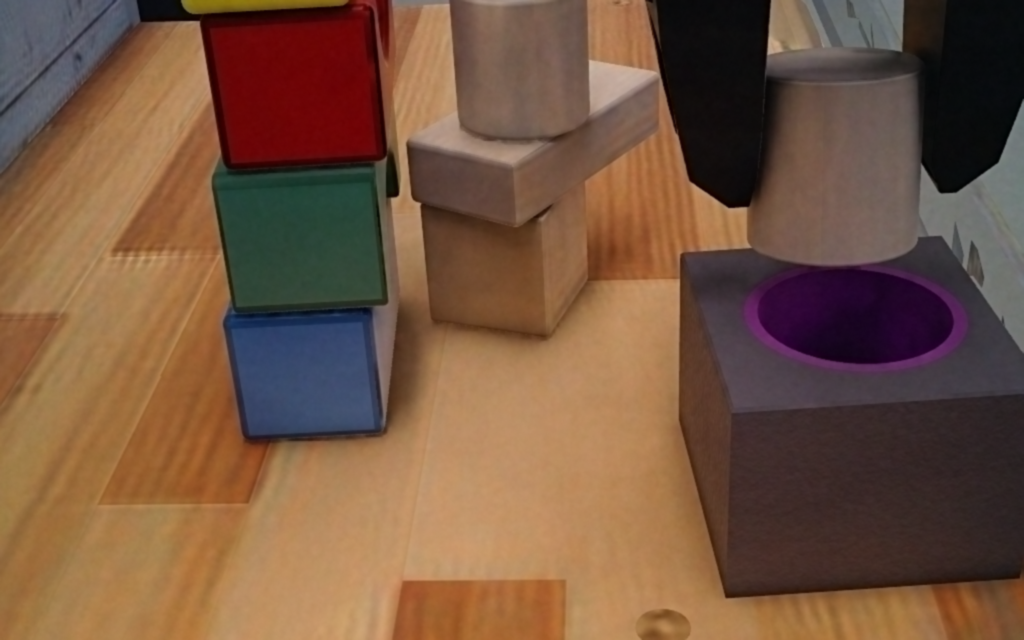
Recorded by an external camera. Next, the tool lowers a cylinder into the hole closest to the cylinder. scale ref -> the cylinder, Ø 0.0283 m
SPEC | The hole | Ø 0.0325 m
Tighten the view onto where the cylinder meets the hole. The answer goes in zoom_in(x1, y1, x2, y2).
zoom_in(560, 0, 990, 430)
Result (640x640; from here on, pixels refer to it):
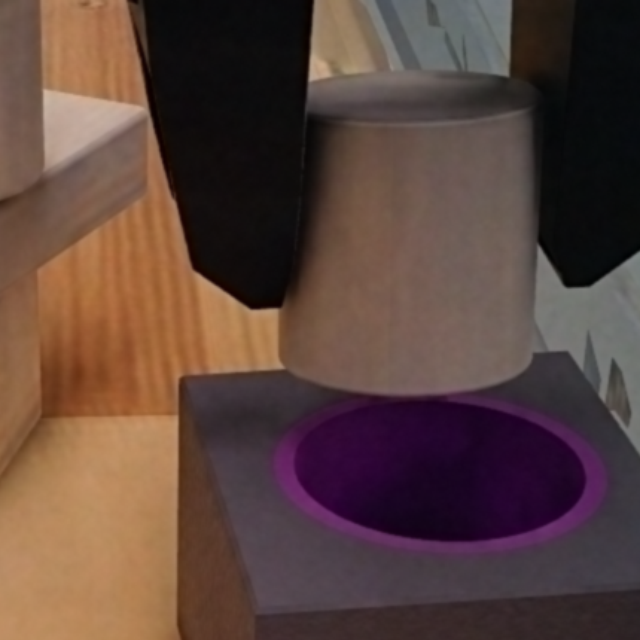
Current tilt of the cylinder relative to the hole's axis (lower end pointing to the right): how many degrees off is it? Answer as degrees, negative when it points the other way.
2
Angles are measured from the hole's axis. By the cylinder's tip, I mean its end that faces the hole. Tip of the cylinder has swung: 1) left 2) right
2
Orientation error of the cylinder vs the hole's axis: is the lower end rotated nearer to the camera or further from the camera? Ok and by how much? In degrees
nearer, 8°
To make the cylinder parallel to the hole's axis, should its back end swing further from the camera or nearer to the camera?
nearer
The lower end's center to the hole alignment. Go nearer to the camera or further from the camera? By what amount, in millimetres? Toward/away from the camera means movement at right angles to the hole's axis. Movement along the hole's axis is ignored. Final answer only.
nearer, 5.7 mm
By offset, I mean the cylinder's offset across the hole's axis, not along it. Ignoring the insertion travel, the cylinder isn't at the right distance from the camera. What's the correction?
Bring it closer to the camera.
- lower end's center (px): [403, 357]
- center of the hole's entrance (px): [437, 466]
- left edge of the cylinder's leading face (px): [278, 355]
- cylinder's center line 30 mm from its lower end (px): [409, 96]
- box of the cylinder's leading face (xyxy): [277, 320, 531, 399]
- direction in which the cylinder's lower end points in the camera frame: [0.06, 0.93, 0.36]
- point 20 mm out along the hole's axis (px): [450, 308]
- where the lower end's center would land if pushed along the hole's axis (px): [397, 440]
